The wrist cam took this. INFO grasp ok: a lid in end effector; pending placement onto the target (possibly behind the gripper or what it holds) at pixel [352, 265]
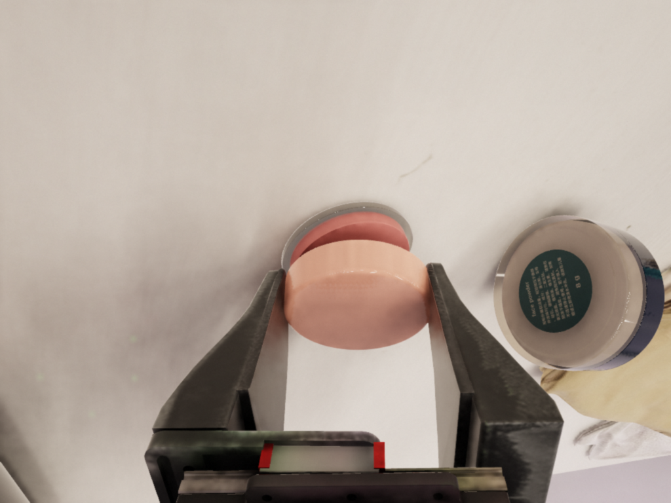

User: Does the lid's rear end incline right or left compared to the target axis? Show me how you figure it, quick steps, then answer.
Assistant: Leading end at [357, 285]
10 mm back along its center line: [357, 307]
If it were straight, that would be at [364, 306]
The difference has a component of 7.0 px left
At about 2.66 px/mm, that's 7.0 / 2.66 = 2.6 mm
Its rear end leans asin(2.6 / 10) = 15° that way, so its leading end points right
So: left
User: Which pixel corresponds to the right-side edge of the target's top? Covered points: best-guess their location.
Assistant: [410, 245]
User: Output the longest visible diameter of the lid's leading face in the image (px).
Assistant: 145
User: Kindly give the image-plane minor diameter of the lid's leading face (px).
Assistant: 84
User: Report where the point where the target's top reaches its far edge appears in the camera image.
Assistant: [363, 297]
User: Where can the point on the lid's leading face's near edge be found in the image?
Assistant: [341, 240]
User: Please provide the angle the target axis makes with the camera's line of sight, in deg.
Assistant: 53
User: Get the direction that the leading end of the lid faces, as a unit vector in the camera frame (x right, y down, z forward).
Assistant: [0.01, -0.78, 0.63]
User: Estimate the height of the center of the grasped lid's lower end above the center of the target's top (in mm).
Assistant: 9.7
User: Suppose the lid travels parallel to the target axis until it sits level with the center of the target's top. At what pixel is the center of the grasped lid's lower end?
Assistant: [350, 266]
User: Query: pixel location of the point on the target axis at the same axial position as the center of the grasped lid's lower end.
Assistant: [359, 284]
